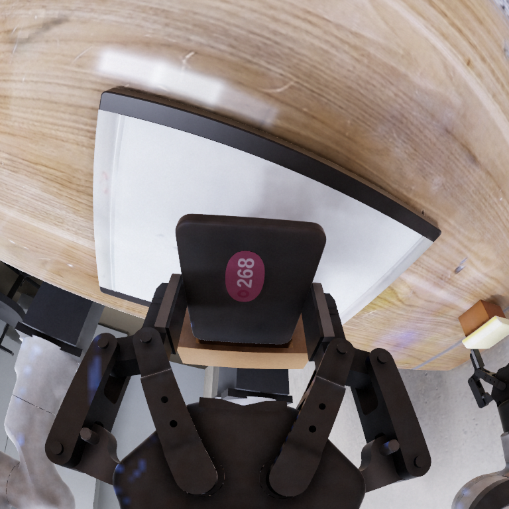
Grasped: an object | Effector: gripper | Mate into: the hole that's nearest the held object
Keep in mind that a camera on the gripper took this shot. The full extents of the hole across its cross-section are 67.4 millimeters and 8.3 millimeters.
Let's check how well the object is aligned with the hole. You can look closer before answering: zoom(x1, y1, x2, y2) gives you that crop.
zoom(130, 200, 340, 410)
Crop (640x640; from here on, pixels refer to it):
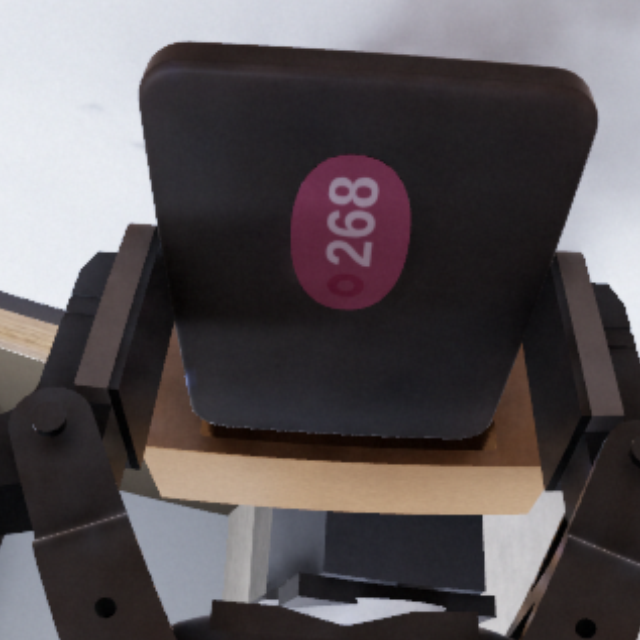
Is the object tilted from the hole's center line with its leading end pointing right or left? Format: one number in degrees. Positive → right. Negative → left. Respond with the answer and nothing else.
0
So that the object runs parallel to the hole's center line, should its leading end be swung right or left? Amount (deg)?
0 degrees
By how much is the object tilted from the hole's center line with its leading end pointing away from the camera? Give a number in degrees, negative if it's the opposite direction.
-3
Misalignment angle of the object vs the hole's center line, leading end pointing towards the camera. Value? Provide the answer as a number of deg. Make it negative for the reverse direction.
3
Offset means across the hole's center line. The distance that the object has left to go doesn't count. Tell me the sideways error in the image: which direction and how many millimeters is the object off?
Left, 1.9 mm
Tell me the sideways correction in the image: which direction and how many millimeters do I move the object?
Right, 1.9 mm
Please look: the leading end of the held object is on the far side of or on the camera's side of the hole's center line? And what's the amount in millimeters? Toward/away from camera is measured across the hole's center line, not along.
0.5 mm to the far side
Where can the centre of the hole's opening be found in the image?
(349, 430)
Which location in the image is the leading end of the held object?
(341, 423)
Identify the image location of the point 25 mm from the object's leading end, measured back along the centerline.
(346, 364)
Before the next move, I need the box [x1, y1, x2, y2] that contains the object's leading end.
[207, 402, 473, 440]
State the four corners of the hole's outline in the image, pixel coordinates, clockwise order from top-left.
(204, 403), (494, 418), (497, 450), (199, 435)
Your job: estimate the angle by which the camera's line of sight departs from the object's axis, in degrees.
29
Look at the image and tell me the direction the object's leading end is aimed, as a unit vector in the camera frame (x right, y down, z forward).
[-0.08, 0.74, 0.67]
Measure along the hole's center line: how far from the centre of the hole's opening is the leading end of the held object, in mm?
2.0 mm
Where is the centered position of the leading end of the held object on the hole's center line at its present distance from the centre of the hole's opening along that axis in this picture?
(349, 426)
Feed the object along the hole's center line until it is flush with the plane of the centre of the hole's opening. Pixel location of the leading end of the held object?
(341, 427)
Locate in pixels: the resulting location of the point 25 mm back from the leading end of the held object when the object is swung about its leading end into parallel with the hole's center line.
(345, 368)
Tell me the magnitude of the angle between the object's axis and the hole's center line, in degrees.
3
